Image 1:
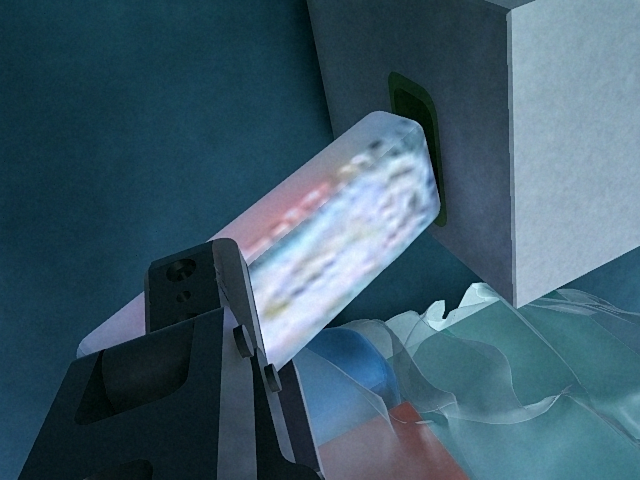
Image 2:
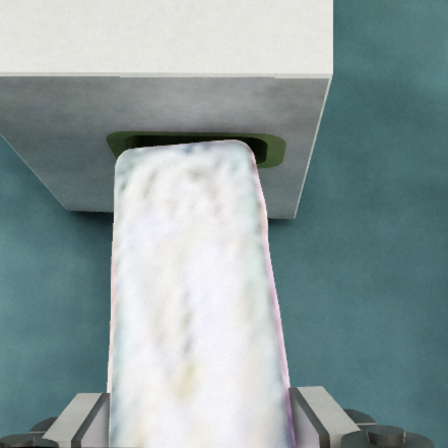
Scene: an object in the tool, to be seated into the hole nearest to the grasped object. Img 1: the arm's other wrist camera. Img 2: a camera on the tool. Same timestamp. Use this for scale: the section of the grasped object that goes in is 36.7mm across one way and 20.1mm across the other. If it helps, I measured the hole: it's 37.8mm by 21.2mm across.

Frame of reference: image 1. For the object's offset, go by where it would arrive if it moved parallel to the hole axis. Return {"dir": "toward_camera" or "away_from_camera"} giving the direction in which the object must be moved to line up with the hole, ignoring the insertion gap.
{"dir": "away_from_camera"}
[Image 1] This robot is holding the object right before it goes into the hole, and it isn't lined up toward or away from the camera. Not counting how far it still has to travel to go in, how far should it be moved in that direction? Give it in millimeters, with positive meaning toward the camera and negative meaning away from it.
-6 mm
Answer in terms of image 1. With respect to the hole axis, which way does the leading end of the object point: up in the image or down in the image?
Up
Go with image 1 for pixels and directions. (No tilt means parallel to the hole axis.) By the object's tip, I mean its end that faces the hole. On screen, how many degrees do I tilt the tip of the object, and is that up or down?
15°, down
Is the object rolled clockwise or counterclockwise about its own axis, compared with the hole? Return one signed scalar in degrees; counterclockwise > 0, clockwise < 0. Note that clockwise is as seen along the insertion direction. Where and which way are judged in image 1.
-1
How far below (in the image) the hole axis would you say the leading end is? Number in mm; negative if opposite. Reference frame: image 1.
+1
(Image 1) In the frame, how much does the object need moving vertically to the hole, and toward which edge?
1 mm, toward the top edge
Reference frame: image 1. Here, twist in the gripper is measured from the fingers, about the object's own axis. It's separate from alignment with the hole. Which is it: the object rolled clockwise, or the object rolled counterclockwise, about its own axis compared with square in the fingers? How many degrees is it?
Counterclockwise, 1 deg
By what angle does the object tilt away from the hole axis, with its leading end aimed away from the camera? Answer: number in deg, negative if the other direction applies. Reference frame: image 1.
+10
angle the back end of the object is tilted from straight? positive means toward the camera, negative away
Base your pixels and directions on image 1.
+10°
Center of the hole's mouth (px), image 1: [417, 152]
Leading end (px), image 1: [413, 158]
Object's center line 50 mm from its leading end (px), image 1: [289, 268]
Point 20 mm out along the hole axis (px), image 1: [358, 177]
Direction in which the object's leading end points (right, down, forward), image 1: [0.70, -0.61, 0.37]
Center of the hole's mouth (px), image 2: [196, 150]
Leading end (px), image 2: [185, 159]
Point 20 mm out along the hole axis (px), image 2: [191, 222]
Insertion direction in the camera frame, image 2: [0.08, -0.95, 0.29]
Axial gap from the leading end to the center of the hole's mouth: 5 mm
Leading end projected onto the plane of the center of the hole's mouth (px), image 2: [186, 142]
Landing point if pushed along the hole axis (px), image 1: [427, 153]
